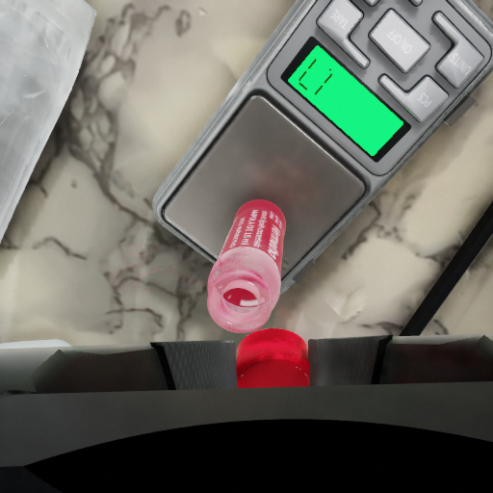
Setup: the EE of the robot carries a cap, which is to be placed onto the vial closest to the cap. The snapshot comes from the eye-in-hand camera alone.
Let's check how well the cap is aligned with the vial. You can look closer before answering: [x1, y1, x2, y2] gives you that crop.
[140, 220, 340, 420]
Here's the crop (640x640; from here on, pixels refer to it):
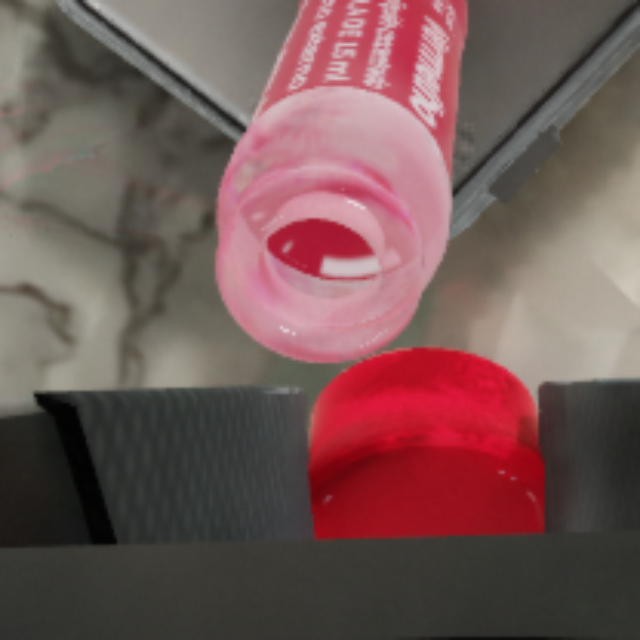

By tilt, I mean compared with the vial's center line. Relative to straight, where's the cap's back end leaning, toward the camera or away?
It's leaning away from the camera.

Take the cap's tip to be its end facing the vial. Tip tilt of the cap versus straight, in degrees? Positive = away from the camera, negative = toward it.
-15°

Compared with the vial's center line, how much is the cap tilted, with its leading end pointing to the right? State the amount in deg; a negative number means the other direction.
-8

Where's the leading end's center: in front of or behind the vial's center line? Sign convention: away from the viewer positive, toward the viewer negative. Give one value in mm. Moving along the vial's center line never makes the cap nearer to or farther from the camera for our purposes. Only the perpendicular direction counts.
5.7

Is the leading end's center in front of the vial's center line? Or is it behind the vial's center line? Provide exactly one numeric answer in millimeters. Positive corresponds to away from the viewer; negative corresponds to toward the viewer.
5.7
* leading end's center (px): (423, 421)
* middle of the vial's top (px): (317, 278)
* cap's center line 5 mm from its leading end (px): (426, 479)
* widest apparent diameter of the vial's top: 209 px
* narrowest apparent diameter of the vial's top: 182 px
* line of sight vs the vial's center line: 30°
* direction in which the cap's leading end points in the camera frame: [0.01, -0.61, 0.79]
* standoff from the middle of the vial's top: 7.2 mm
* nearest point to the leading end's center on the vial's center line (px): (304, 329)
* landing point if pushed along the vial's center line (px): (429, 365)
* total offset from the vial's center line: 11.0 mm
